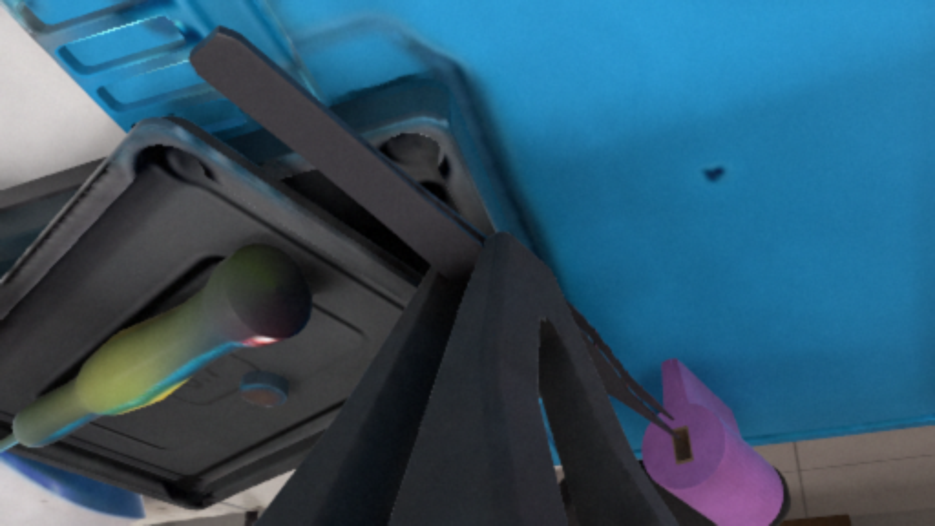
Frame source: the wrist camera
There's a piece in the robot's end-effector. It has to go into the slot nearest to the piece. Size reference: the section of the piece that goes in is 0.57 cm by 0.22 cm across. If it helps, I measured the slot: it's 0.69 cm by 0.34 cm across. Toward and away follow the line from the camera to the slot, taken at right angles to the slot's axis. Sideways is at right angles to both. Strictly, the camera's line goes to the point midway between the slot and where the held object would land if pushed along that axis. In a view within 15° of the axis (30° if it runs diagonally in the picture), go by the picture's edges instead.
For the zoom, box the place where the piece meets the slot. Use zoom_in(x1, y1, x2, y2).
zoom_in(580, 320, 770, 510)
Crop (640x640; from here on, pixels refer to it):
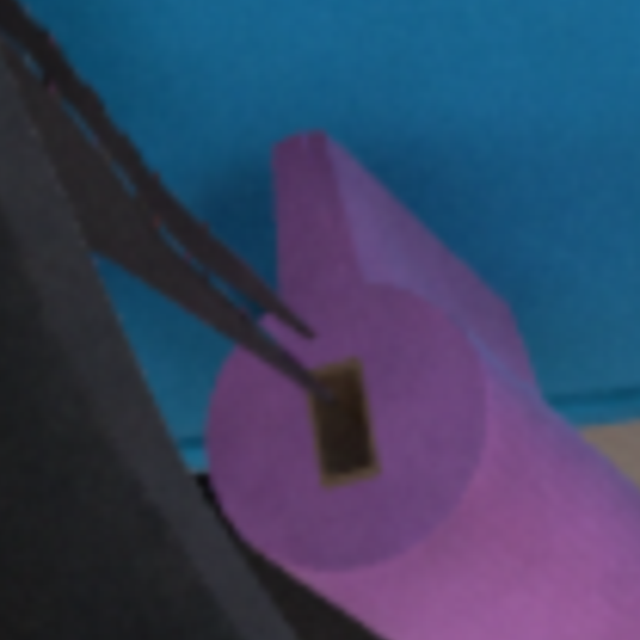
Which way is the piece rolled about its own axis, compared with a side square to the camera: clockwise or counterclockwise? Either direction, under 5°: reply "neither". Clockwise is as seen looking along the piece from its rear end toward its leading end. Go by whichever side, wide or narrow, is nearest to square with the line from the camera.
clockwise
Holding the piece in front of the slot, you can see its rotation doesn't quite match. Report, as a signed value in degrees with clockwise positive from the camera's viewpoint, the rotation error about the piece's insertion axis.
-7 degrees
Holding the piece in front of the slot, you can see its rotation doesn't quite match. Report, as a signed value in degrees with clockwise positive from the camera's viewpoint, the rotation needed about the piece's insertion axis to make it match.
+7 degrees
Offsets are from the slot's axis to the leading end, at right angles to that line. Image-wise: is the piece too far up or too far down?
Too far up
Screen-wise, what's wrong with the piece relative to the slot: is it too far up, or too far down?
It's too far up on the screen.
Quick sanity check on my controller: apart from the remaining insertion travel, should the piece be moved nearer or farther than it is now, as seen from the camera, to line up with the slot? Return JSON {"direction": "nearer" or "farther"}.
{"direction": "nearer"}
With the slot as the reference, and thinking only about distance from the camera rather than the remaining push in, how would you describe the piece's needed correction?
Closer to the camera
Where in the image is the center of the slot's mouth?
[341, 422]
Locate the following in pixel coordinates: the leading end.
[322, 369]
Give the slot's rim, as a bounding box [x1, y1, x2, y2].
[309, 366, 374, 478]
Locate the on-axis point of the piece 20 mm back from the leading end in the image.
[178, 254]
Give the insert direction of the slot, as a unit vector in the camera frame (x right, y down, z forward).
[0.62, 0.50, 0.61]
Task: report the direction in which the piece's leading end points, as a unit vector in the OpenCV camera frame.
[0.61, 0.49, 0.62]
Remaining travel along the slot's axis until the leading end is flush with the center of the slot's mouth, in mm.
2.5 mm
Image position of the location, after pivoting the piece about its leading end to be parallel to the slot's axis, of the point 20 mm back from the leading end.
[175, 248]
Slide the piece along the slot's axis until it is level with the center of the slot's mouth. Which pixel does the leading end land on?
[339, 382]
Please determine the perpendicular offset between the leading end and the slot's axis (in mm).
2.7 mm
